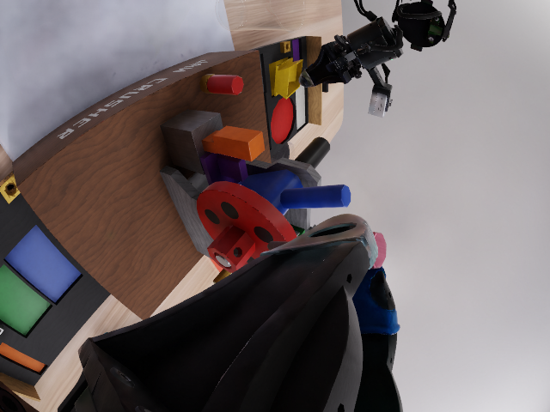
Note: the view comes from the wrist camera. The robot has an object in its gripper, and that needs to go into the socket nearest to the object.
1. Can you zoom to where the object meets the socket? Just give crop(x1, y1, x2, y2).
crop(200, 220, 300, 320)
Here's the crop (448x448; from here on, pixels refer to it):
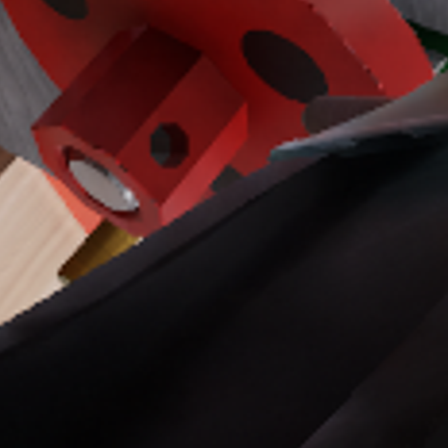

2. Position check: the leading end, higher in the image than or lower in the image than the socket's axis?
Higher

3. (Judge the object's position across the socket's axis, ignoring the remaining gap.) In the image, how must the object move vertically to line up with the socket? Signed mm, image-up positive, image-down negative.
-2.0 mm

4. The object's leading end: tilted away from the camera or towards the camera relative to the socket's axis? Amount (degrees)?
Can't tell exactly from this view: probably between 8° towards and 21° away. A closer look or another angle would help.

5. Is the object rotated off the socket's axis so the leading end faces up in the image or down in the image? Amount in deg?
5° up
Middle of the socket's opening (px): (169, 145)
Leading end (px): (312, 117)
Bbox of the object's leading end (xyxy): [295, 97, 328, 138]
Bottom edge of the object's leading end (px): (312, 138)
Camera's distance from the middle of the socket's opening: 14.7 cm
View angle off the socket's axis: 31°
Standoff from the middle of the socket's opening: 29.3 mm
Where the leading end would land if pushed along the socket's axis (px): (172, 129)
